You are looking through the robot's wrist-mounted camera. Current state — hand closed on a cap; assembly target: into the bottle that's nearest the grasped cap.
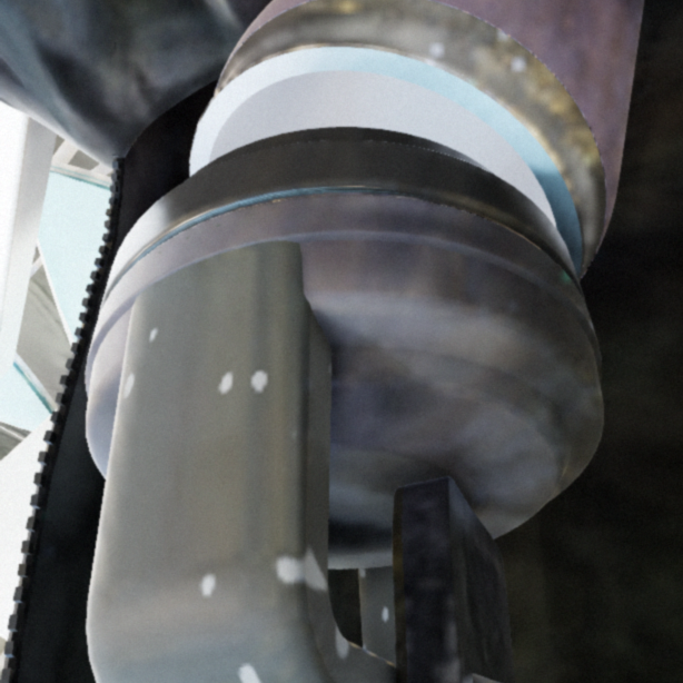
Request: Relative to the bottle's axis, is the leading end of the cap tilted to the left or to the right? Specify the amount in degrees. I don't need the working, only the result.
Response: 20 degrees left
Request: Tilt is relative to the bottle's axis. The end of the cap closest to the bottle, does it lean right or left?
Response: It leans left.
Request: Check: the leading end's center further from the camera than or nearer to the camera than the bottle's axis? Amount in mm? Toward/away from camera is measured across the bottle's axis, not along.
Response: 1 mm nearer
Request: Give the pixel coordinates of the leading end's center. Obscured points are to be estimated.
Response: (343, 295)
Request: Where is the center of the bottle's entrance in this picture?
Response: (371, 243)
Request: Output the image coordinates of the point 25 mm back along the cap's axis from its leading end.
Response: (346, 416)
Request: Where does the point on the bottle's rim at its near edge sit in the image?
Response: (445, 94)
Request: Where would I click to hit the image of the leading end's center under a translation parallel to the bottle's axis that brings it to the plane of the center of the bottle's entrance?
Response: (370, 240)
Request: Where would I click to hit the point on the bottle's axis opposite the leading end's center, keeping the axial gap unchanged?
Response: (345, 298)
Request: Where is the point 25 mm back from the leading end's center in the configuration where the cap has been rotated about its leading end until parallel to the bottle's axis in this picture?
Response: (289, 406)
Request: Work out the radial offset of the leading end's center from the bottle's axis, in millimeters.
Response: 1
